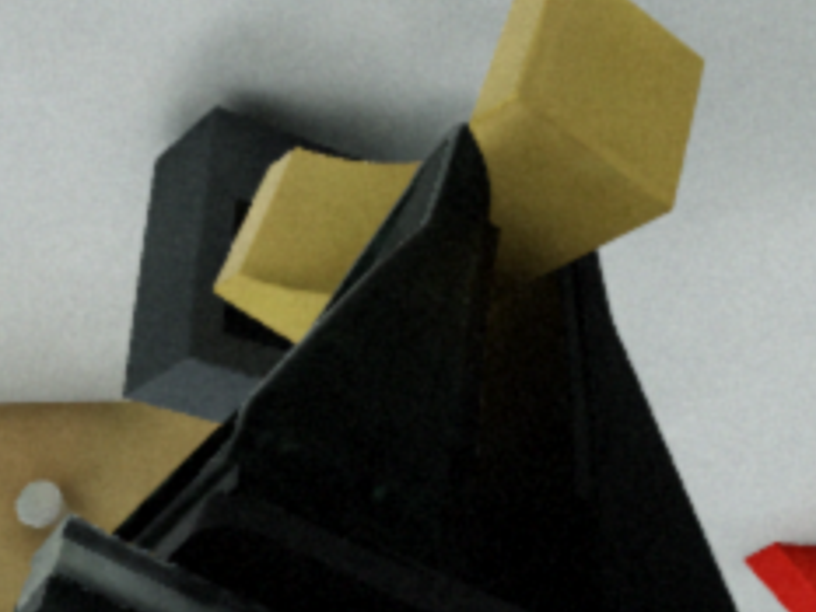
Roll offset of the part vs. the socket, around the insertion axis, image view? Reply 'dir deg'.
cw 17
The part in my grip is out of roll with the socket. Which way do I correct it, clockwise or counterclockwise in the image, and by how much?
Counterclockwise, by 17°.
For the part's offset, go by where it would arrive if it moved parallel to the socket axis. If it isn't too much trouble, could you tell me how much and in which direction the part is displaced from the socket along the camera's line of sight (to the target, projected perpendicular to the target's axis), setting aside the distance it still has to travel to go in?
15.8 mm toward the camera
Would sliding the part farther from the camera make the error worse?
No
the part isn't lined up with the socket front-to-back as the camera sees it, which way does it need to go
back, away from the camera
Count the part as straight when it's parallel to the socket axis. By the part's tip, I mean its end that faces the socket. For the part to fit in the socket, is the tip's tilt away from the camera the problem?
Yes
